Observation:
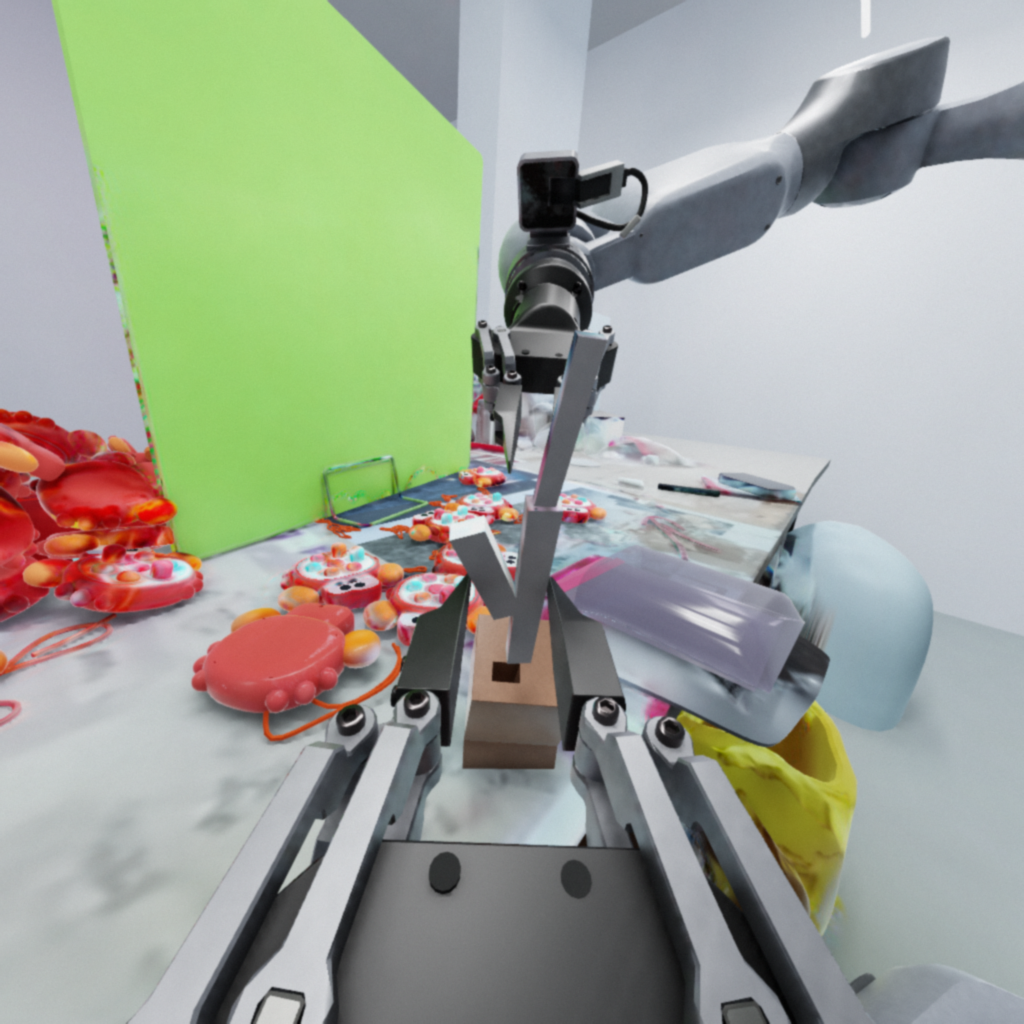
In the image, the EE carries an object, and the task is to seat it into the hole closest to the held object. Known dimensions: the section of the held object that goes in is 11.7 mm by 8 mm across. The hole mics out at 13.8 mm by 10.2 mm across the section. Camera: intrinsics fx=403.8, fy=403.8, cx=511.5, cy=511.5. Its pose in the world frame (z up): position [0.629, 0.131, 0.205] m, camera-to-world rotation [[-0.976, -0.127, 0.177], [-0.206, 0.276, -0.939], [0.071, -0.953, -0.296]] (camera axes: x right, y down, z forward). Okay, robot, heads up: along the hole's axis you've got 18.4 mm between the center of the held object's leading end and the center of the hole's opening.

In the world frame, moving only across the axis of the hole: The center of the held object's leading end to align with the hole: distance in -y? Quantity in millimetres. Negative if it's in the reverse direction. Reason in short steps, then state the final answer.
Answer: Move right ≈ -3.1 mm, along [-0.98, -0.01, -0.18]
Move away from the camera ≈ 0.0 mm, along [-0.06, -0.92, 0.38]
y: -3.1 × -0.01 + 0.0 × -0.92 = 0.0 mm
Final answer: 0.0
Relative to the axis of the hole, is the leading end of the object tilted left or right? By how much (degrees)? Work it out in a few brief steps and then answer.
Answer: Leading end at x=518, y=655
50 mm back along its center line: x=532, y=587
If it were straight, that would be at x=539, y=589
The difference has a component of 7.2 px left
At about 2.64 px/mm, that's 7.2 / 2.64 = 2.7 mm
Its rear end leans asin(2.7 / 50) = 3° that way, so its leading end points right
Final answer: Right, 3°
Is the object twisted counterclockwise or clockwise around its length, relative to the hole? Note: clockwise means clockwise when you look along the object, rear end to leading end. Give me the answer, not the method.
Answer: Counterclockwise
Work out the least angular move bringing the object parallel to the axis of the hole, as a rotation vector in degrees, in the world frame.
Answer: [0, -3, 1]
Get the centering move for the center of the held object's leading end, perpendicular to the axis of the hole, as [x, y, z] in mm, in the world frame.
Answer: [3.0, 0.0, 0.6]
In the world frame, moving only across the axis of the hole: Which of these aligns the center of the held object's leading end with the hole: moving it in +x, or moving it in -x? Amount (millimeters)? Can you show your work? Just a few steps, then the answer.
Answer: Move right ≈ -3.1 mm, along [-0.98, -0.01, -0.18]
Move away from the camera ≈ 0.0 mm, along [-0.06, -0.92, 0.38]
x: -3.1 × -0.98 + 0.0 × -0.06 = 3.0 mm
Final answer: +x, 3.0 mm
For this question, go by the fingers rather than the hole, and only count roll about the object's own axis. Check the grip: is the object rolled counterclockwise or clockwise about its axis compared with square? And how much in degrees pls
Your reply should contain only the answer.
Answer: Counterclockwise, 5°
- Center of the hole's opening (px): x=506, y=672
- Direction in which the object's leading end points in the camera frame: [-0.10, 0.75, 0.65]
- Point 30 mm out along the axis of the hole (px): x=515, y=640
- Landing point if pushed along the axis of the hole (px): x=512, y=674
